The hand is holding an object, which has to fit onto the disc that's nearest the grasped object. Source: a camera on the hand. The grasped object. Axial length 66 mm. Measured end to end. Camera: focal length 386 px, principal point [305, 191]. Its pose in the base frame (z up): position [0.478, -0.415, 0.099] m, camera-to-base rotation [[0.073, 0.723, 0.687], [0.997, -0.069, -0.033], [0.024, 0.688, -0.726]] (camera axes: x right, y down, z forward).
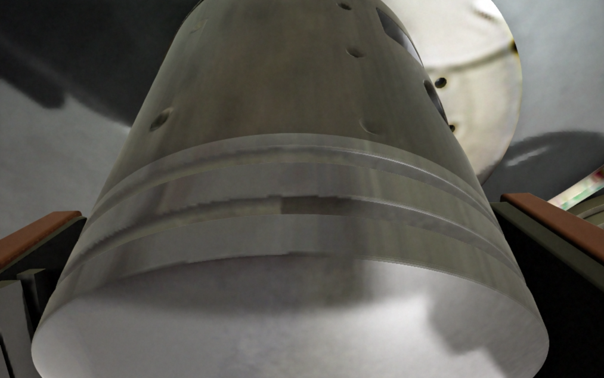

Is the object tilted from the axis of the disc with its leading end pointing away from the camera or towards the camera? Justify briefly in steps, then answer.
If it were straight, the object would be seen about 31° from end-on
It's seen about 34° from end-on
Its rear end leans 34 - 31 = 3° away from the camera, so its leading end points towards the camera
=> Towards
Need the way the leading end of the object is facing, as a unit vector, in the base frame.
[-0.05, 0.01, -1.00]
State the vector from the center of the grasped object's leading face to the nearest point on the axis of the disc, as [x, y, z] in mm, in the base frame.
[18.4, 9.8, 0.0]
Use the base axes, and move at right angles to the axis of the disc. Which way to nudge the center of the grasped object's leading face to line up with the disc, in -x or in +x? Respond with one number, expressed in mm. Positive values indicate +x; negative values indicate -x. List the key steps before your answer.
Move right ≈ 9.5 mm, along [-0.02, 1.00, 0.00]
Move away from the camera ≈ 18.5 mm, along [1.00, 0.02, 0.00]
x: 9.5 × -0.02 + 18.5 × 1.0 = 18.3 mm
=> +18.3
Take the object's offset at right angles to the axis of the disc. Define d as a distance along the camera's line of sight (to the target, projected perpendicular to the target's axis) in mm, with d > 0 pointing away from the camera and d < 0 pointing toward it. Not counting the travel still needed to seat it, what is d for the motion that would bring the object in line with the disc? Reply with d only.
18.5
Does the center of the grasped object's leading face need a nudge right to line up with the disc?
Yes
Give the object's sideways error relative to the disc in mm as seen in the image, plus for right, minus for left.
-9.5 mm
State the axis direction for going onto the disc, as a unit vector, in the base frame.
[0.00, 0.00, -1.00]
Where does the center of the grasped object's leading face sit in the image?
[294, 106]
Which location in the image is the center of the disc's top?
[336, 146]
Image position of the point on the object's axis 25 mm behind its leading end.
[294, 183]
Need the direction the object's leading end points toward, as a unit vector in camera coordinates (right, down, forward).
[-0.02, -0.72, 0.69]
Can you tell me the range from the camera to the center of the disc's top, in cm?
10.8 cm
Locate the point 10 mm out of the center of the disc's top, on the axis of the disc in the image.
[339, 169]
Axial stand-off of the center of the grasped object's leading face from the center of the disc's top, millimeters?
8.3 mm
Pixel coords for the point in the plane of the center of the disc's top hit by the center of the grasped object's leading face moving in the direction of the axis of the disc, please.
[294, 88]
